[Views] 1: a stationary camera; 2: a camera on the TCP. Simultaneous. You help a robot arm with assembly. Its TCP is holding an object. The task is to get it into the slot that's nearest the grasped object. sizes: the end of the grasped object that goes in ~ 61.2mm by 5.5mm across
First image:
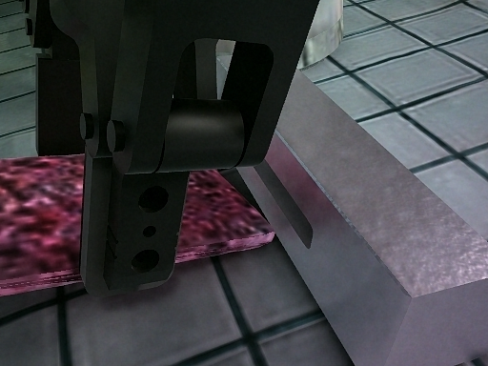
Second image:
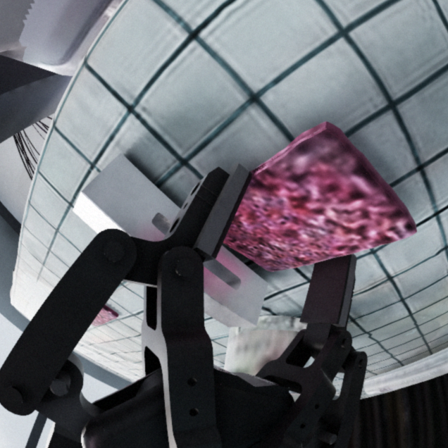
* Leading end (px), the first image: (232, 188)
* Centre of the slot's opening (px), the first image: (265, 173)
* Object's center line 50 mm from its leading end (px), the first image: (85, 205)
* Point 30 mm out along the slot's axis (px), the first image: (170, 187)
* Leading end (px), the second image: (233, 246)
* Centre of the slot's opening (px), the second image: (200, 254)
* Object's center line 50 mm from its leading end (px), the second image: (295, 223)
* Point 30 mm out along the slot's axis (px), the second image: (238, 241)
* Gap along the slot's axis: 4.9 mm
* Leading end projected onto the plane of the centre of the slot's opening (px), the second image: (228, 248)
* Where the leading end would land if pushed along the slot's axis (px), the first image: (245, 186)
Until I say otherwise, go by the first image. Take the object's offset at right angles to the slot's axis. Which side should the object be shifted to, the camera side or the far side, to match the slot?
The camera side, 21.2 mm.
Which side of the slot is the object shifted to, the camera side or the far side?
The far side, 21.2 mm.
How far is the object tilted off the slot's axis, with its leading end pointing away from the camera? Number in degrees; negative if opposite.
11
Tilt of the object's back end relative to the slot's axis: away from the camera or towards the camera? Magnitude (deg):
Towards, 11°
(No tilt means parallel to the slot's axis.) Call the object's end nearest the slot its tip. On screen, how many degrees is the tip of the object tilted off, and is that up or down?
2°, down
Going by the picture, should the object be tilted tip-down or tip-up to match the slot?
tip-up
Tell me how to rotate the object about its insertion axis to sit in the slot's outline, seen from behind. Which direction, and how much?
Clockwise, 4 degrees
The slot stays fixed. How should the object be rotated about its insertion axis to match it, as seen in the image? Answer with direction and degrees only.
clockwise 4 degrees
